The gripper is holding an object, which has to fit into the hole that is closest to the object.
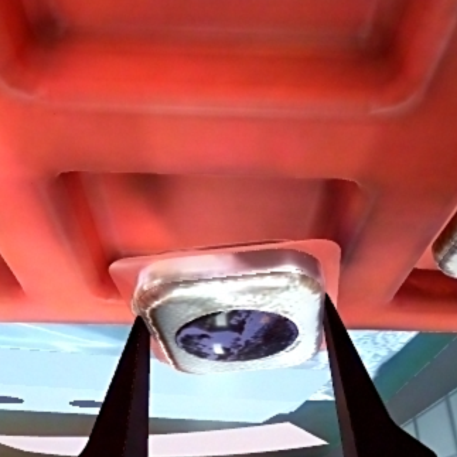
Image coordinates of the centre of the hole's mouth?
[209, 254]
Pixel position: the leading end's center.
[234, 294]
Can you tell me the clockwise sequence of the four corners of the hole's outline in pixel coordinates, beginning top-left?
[41, 170], [376, 182], [319, 308], [95, 302]
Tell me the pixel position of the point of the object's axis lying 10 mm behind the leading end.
[237, 337]
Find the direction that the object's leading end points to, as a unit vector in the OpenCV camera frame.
[-0.05, -0.73, 0.68]
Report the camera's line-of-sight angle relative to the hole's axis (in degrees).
63 degrees
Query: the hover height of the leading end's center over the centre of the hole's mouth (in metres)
0.0056 m
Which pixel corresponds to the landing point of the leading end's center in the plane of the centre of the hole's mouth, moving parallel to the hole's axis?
[235, 271]
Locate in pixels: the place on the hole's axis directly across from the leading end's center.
[208, 277]
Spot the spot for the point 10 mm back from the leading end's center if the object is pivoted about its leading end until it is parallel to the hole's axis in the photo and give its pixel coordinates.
[234, 339]
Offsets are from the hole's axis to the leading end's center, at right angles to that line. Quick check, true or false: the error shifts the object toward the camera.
False
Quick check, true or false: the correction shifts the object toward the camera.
True
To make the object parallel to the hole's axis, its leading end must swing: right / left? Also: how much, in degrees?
right, 3 degrees
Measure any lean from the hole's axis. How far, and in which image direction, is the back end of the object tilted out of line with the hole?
3° to the right
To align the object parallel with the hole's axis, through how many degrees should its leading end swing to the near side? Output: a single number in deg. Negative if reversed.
5
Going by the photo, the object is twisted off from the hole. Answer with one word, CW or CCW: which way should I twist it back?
CW
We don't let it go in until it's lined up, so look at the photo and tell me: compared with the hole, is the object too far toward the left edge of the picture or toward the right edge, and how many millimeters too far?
Toward the right edge, 5.9 mm
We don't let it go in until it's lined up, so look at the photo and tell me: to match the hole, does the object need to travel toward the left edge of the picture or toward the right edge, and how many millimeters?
Toward the left edge, 5.9 mm
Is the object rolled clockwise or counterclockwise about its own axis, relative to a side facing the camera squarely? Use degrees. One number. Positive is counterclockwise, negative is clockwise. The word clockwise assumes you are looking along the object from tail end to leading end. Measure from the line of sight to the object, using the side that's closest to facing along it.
5
